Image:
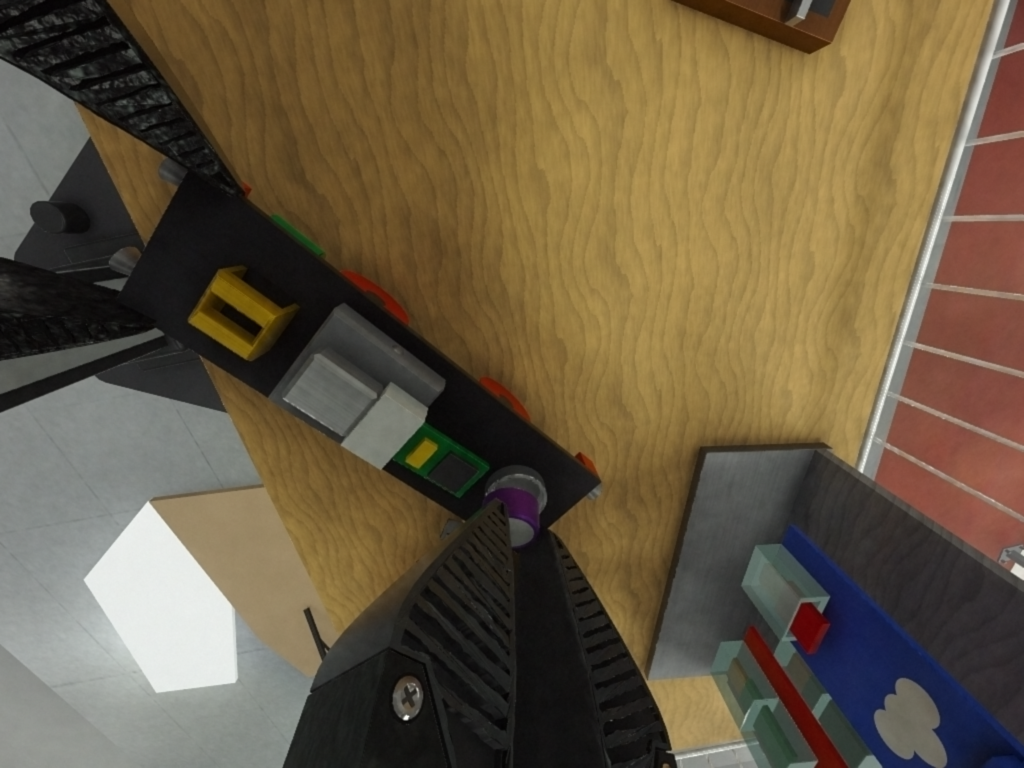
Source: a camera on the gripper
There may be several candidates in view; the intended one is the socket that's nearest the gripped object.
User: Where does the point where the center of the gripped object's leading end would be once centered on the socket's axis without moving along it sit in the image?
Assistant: (520, 530)

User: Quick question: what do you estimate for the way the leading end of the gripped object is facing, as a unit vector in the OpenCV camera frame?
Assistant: [0.04, -0.58, 0.81]

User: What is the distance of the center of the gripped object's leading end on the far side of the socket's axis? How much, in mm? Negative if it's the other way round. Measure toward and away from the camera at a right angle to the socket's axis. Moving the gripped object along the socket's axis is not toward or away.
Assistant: -11.4

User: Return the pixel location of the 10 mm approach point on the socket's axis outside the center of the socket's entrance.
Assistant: (518, 520)

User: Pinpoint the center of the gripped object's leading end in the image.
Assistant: (510, 504)

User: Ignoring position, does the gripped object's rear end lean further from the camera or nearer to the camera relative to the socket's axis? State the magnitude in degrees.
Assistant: 11° further

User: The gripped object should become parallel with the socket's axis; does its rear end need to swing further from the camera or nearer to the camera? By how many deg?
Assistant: 11° nearer

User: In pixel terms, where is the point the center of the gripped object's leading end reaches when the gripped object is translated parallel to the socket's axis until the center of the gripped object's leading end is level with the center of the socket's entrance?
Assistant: (507, 475)

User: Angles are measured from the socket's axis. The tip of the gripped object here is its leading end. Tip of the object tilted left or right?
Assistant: Right

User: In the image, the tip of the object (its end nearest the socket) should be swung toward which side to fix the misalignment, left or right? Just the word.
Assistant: left

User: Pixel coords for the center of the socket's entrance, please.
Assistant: (516, 500)

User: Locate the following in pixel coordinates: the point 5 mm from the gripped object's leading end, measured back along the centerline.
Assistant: (510, 518)

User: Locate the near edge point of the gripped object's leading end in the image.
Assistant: (507, 486)

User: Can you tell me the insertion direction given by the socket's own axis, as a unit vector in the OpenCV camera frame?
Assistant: [-0.08, -0.40, 0.91]
